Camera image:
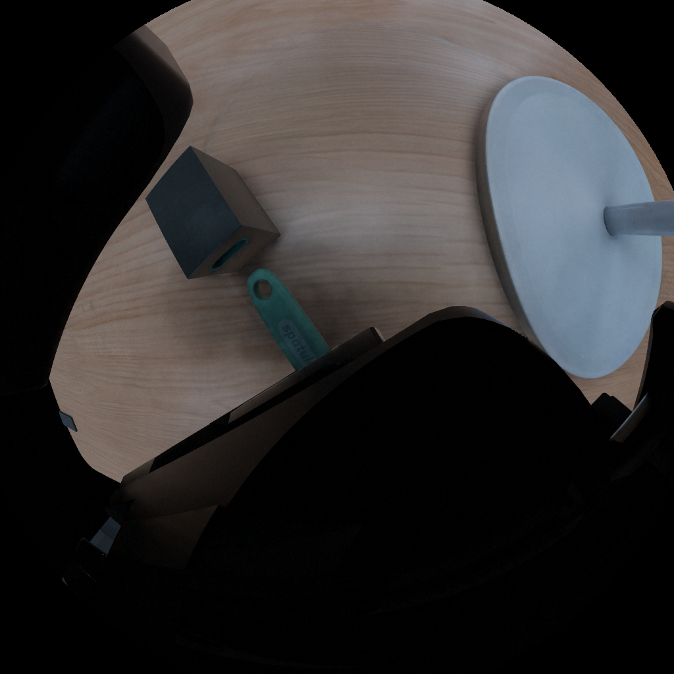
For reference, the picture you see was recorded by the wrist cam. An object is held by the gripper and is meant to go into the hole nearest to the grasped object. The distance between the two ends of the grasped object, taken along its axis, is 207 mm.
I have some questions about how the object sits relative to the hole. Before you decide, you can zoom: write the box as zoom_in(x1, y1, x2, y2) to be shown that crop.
zoom_in(160, 210, 320, 370)
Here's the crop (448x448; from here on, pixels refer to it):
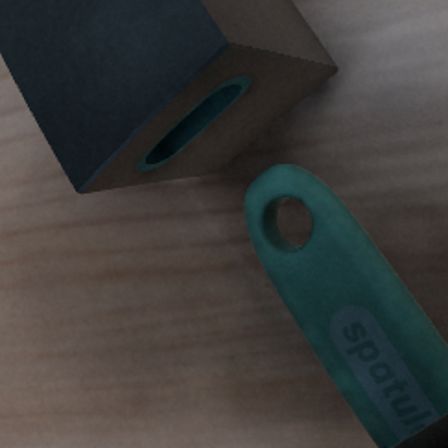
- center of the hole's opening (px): (192, 125)
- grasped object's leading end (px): (262, 173)
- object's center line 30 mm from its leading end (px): (379, 349)
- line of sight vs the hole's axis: 71°
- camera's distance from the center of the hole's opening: 10.1 cm
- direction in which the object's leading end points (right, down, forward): [-0.54, -0.82, -0.18]
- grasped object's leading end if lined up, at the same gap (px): (231, 186)
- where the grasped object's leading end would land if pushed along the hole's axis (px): (224, 114)
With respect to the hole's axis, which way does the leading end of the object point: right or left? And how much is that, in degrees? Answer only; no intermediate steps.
right, 1°
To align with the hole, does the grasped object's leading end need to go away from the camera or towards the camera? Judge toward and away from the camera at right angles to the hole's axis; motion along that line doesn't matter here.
towards
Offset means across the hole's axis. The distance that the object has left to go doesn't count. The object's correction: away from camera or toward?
Toward the camera.
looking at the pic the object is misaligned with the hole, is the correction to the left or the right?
to the left
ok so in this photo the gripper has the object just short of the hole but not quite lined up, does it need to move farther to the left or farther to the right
farther to the left
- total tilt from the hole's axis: 1°
